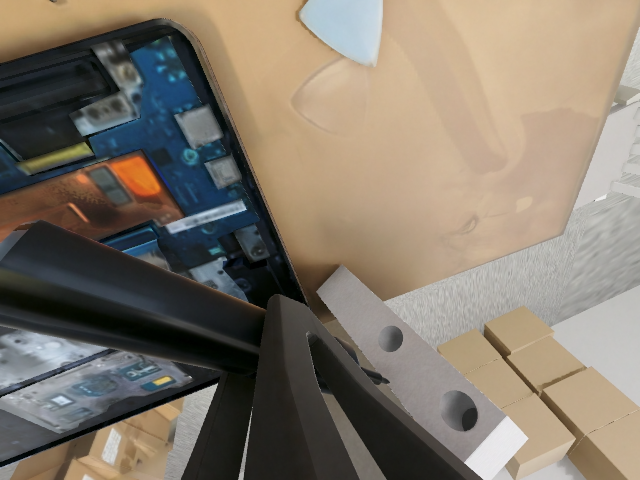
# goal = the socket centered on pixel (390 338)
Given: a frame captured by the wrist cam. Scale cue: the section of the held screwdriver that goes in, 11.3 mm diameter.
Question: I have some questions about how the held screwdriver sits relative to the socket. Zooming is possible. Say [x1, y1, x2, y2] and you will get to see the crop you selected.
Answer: [290, 250, 520, 480]
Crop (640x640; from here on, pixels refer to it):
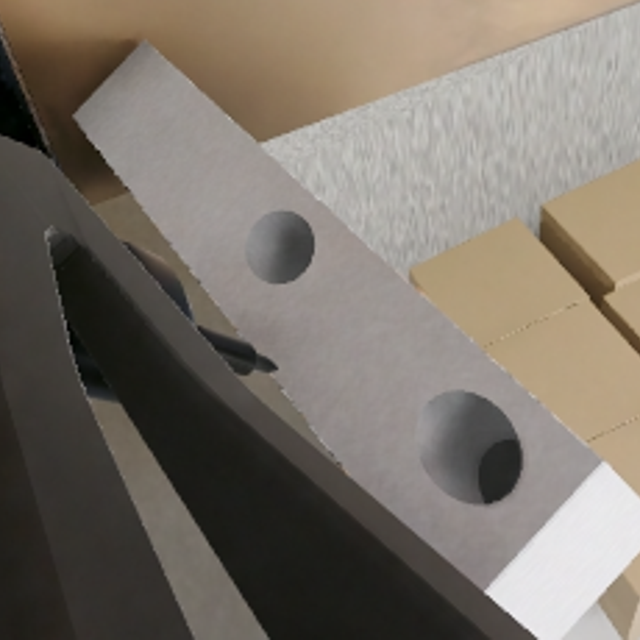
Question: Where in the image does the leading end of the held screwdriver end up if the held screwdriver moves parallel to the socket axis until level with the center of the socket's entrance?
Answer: [286, 374]
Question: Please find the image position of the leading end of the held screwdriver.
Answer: [276, 368]
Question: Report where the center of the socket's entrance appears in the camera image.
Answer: [279, 246]
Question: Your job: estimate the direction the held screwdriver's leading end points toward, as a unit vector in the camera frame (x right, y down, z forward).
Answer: [0.66, 0.47, 0.59]
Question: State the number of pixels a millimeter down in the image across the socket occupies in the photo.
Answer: 5.3
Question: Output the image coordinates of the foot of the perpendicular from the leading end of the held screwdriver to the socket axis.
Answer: [269, 238]
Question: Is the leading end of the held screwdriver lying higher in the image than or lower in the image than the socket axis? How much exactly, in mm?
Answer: lower, 21.2 mm
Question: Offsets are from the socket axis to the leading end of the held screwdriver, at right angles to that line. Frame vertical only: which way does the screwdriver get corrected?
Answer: Toward the top
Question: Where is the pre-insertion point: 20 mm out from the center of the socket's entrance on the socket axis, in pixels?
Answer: [227, 202]
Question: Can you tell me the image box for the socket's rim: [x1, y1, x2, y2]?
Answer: [245, 210, 315, 284]
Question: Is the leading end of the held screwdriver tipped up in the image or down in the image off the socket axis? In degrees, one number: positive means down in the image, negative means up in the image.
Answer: -5
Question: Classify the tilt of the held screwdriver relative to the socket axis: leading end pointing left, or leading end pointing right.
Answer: right
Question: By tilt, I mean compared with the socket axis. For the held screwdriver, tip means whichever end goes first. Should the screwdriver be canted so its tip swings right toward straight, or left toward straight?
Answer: Left
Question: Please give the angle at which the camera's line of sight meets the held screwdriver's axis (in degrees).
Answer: 30 degrees
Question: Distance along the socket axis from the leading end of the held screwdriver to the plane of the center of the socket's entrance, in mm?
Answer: 3.9 mm
